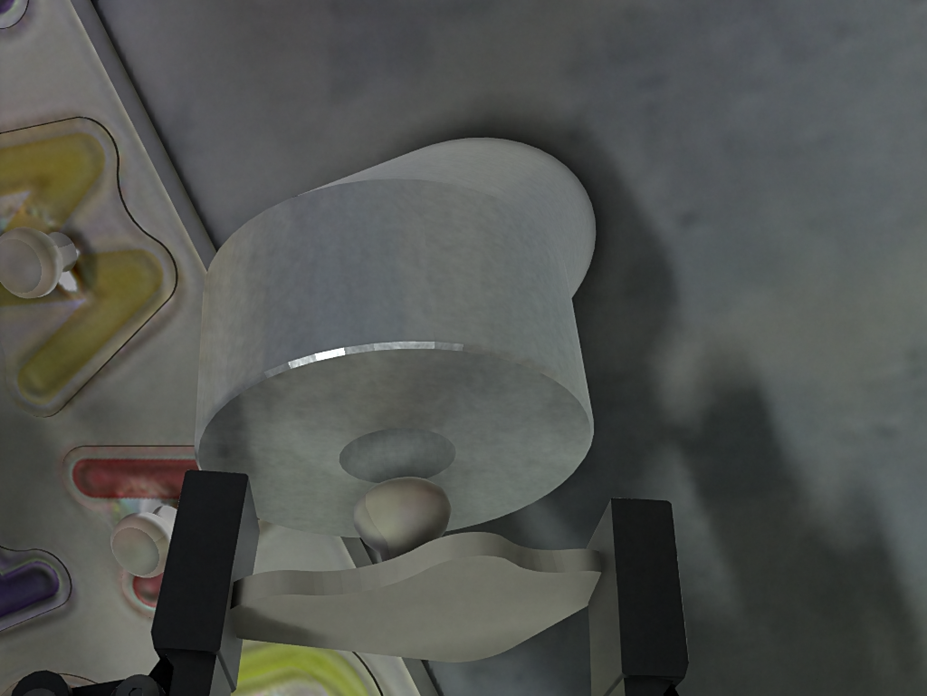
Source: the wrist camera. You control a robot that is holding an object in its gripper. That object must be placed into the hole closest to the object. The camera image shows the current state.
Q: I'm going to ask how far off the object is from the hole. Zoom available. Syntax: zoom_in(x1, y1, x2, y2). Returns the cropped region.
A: zoom_in(240, 310, 520, 590)
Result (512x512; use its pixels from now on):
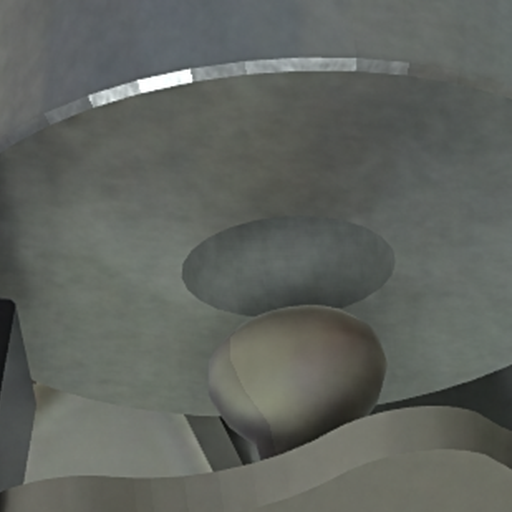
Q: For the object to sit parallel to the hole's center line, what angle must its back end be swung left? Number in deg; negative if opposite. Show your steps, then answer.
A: Leading end at [289, 328]
10 mm back along its center line: [311, 457]
If it were straight, that would be at [297, 461]
The difference has a component of 13.9 px right
At about 14.79 px/mm, that's 13.9 / 14.79 = 0.9 mm
Its back end leans asin(0.9 / 10) = 5° that way, so its leading end points left
=> 5
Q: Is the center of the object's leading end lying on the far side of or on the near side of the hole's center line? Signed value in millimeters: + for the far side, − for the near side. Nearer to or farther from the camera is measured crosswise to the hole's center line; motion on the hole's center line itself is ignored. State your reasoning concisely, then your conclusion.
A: Leading end at [289, 328], hole at [289, 269]
Gap along the axis ≈ 3.6 mm
Pushed straight in, it lands at [287, 283]
Its miss has a component of 13.7 px to the far side
Scale that way ≈ 6.61 px/mm
Offset = 13.7 / 6.61 = 2.1 mm
=> 2.1
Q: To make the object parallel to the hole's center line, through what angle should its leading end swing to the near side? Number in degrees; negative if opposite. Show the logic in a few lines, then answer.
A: If it were straight, the object would be seen about 64° from end-on
It's seen about 62° from end-on
Its back end leans 64 - 62 = 2° to the near side, so its leading end points to the far side
=> 2
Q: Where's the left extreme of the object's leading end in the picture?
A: [214, 339]
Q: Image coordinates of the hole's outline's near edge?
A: [285, 216]
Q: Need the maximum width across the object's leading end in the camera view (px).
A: 152
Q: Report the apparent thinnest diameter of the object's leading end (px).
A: 71
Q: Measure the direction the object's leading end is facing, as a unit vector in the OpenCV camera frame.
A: [-0.18, -0.80, 0.57]
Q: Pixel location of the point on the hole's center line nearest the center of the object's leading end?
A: [291, 314]
